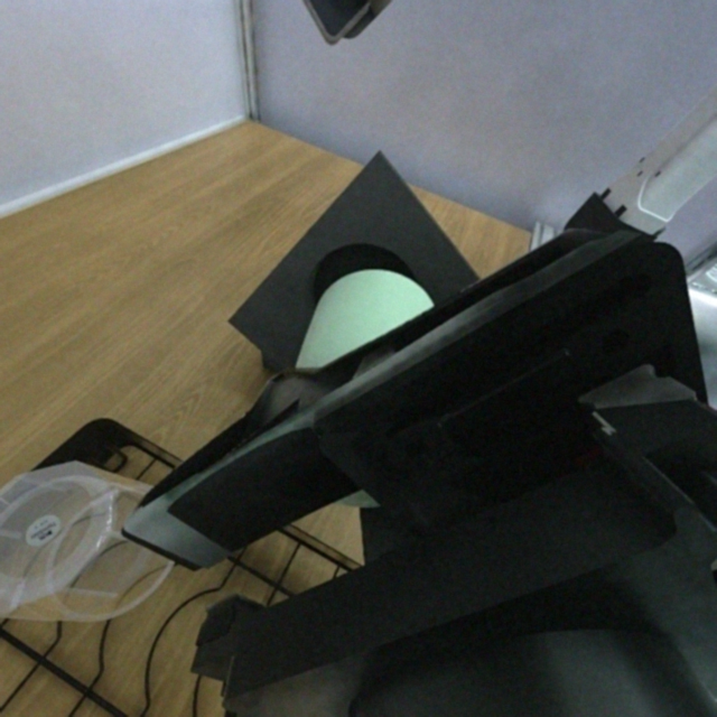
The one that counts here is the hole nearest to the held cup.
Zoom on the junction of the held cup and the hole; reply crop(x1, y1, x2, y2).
crop(200, 180, 500, 480)
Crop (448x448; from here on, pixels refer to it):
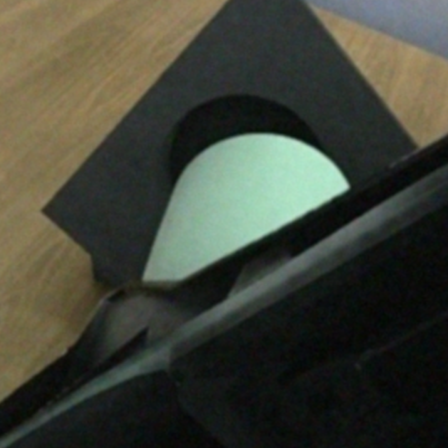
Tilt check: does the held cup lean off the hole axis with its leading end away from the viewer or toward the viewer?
Toward
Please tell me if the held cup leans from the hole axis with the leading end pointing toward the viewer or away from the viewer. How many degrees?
10° toward
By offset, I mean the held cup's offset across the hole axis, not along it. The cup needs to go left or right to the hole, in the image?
Left
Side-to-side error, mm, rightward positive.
12.8 mm
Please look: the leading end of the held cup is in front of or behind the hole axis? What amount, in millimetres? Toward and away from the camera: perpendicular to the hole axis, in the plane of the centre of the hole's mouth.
5.5 mm behind
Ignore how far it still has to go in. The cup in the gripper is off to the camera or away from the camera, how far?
Away from the camera, 5.5 mm.
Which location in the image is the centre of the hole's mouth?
x=239, y=187
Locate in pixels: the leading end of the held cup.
x=260, y=221
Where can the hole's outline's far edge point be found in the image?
x=222, y=262
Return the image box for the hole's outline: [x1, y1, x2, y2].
[154, 94, 328, 264]
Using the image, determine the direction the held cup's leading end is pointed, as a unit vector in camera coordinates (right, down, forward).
[0.14, -0.61, 0.78]
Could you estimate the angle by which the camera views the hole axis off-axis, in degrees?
19
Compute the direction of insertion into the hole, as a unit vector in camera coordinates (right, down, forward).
[0.11, -0.46, 0.88]
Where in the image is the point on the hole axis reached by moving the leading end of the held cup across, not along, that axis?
x=234, y=202
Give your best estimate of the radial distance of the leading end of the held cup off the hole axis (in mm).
13.9
